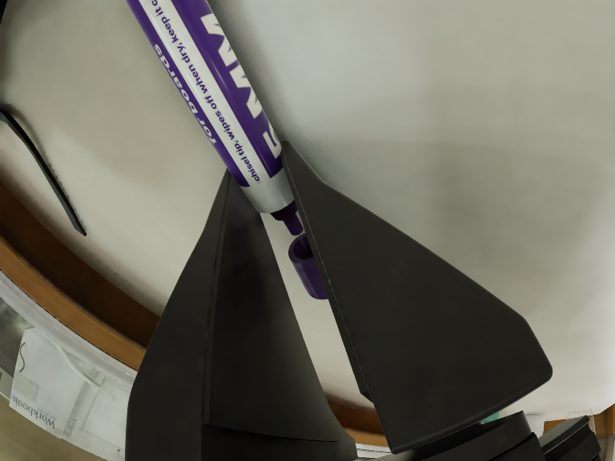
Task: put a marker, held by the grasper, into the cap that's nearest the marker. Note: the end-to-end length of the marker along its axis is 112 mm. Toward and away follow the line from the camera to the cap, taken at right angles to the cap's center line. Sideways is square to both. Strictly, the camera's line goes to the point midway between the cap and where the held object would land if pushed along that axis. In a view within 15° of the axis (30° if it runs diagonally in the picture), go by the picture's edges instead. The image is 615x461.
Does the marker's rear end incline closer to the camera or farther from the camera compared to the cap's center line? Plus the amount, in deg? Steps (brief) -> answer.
If it were straight, the marker would be seen about 49° from end-on
It's seen about 47° from end-on
Its rear end leans 49 - 47 = 2° closer to the camera, so its leading end points farther from the camera
=> Closer, 2°
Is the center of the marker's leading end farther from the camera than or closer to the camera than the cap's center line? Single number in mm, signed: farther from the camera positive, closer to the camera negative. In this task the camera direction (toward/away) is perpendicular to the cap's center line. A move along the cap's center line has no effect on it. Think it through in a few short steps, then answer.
Leading end at (298, 233), cap at (307, 246)
Gap along the axis ≈ 4.6 mm
Pushed straight in, it lands at (303, 241)
Its miss has a component of 6.1 px farther from the camera
Scale that way ≈ 1.88 px/mm
Offset = 6.1 / 1.88 = 3.2 mm
=> 3.2
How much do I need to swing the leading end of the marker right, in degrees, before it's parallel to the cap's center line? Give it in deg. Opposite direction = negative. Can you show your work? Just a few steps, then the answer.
Leading end at (298, 233)
50 mm back along its center line: (228, 111)
If it were straight, that would be at (230, 109)
The difference has a component of 3.0 px left
At about 3.8 px/mm, that's 3.0 / 3.8 = 0.8 mm
Its rear end leans asin(0.8 / 50) = 1° that way, so its leading end points right
=> -1
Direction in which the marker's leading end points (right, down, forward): [0.35, 0.64, 0.68]
